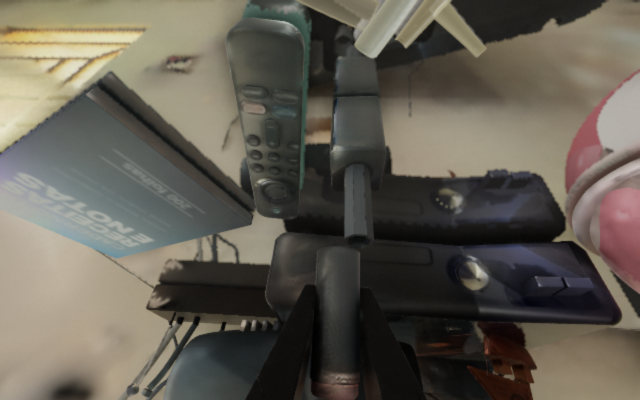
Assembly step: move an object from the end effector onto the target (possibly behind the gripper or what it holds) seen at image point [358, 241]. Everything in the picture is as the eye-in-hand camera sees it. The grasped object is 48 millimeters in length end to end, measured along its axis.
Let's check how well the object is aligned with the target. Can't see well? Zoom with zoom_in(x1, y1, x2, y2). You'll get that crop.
zoom_in(260, 190, 460, 390)
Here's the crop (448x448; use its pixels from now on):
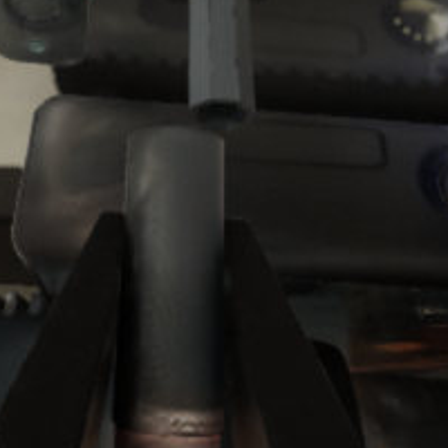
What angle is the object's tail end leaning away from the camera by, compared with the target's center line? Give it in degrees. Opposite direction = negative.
9
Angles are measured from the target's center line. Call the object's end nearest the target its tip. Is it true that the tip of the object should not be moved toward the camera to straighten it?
Yes
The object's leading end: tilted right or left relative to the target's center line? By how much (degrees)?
right, 1°
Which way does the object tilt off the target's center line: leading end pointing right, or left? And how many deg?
right, 1°
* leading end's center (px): (175, 141)
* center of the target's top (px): (221, 115)
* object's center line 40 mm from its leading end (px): (168, 402)
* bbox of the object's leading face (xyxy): [128, 126, 223, 154]
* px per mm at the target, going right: 5.4
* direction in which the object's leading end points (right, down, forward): [0.06, -0.88, 0.47]
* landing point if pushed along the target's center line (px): (176, 110)
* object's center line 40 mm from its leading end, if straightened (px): (169, 402)
